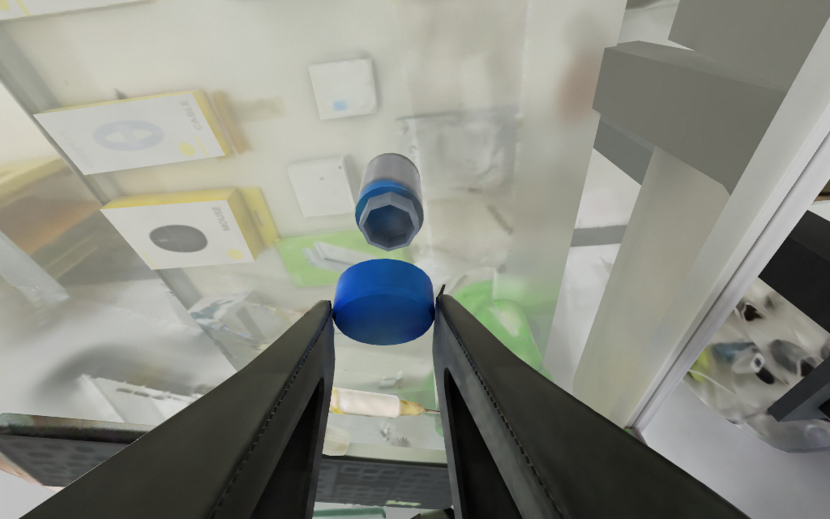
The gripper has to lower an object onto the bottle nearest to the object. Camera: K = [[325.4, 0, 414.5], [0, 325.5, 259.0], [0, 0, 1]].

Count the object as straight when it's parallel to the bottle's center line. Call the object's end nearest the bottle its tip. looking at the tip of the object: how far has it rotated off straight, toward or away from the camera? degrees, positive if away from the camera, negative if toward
-9°
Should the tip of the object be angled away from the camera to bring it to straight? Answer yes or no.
yes
